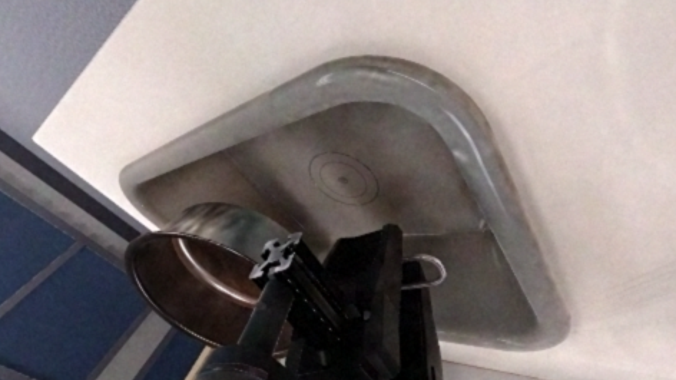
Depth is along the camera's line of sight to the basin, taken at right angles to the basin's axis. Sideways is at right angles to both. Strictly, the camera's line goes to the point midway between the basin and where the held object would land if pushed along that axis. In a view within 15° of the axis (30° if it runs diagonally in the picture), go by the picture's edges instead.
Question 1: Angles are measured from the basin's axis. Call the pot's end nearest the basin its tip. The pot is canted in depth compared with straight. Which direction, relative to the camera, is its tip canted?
Away from the camera

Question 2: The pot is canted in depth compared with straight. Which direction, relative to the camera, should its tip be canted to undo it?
Toward the camera

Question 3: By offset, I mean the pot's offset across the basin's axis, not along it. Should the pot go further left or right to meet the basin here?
right

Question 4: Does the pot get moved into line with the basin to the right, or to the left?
right

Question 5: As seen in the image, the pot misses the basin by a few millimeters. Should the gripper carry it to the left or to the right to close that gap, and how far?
To the right, 28.1 mm

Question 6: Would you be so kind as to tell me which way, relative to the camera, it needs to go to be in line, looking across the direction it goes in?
Toward the camera
